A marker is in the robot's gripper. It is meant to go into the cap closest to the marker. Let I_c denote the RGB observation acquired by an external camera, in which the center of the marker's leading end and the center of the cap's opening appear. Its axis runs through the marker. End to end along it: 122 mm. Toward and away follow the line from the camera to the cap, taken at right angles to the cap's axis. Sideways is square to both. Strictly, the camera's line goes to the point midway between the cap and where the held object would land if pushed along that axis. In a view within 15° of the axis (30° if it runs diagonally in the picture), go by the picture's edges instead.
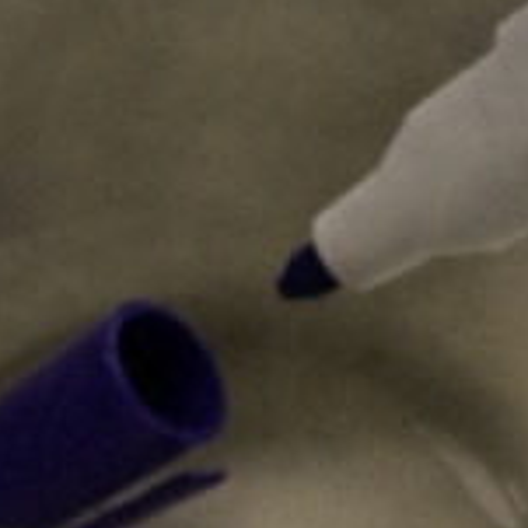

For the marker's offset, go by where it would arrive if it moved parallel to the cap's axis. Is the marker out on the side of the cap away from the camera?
No
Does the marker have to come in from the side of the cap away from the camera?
No
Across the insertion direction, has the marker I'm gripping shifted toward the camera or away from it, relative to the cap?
It has shifted toward the camera.
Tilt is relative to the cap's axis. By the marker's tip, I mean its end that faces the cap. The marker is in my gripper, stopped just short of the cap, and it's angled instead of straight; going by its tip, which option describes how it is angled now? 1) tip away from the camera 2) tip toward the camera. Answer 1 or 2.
1
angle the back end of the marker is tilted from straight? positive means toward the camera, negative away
+6°
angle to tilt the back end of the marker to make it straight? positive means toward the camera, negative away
-6°
